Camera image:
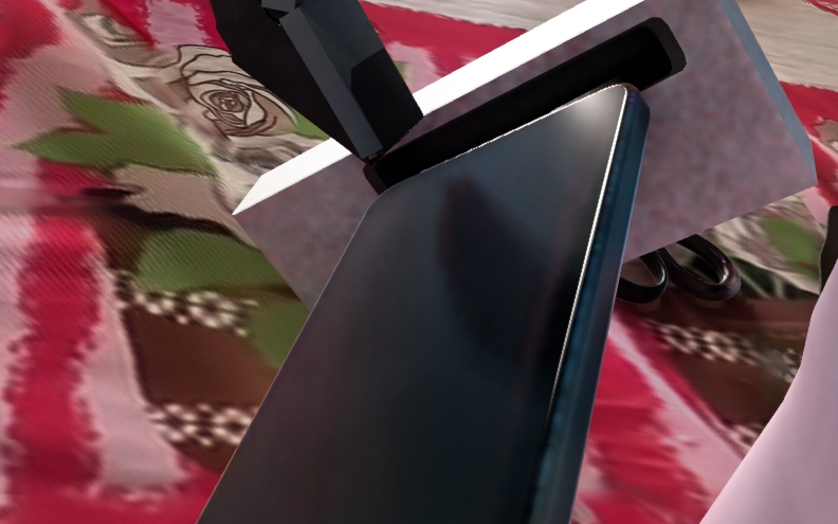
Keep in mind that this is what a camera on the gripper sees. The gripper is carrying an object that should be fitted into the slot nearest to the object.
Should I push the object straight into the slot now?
Not yet. Swing the object's tail end 5° toward the camera, pivoting on its leading end. Then slide it straight in.
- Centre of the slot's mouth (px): [515, 122]
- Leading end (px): [505, 148]
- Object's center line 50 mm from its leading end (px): [452, 280]
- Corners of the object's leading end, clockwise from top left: [387, 185], [622, 77], [640, 106], [405, 209]
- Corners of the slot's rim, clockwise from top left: [369, 164], [648, 21], [678, 74], [401, 207]
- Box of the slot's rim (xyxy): [369, 21, 678, 207]
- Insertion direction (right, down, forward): [0.20, -0.51, 0.83]
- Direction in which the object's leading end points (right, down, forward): [0.24, -0.58, 0.78]
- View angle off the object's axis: 35°
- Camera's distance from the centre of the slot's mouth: 25.8 cm
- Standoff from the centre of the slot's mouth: 14.7 mm
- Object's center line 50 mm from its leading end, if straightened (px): [461, 265]
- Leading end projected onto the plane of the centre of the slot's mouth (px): [515, 121]
